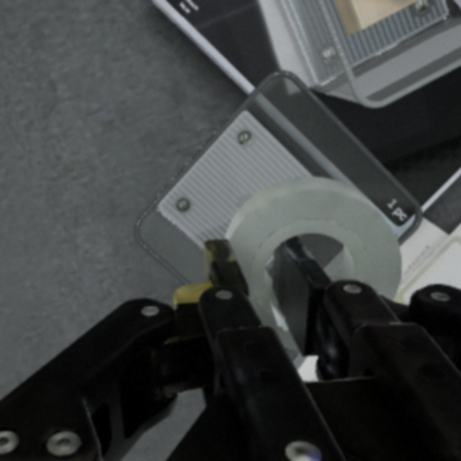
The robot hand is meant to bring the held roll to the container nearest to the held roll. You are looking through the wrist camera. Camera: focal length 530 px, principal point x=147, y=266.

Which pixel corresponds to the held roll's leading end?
x=302, y=254

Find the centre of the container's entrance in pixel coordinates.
x=279, y=224

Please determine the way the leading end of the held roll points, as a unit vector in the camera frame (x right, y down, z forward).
[0.15, -0.36, 0.92]

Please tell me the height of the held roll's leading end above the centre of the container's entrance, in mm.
60.6 mm

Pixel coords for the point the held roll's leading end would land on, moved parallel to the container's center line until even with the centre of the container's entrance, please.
x=260, y=222

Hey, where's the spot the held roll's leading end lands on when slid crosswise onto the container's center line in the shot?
x=327, y=256

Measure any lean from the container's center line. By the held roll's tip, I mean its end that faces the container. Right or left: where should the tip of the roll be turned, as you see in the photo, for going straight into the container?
left

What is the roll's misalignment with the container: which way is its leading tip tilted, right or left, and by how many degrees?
Right, 11 degrees

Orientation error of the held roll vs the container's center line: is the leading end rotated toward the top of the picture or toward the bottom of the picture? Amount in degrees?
Up, 6°

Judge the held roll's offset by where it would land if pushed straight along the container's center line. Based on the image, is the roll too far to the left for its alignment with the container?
Yes

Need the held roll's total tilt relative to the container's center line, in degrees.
13°
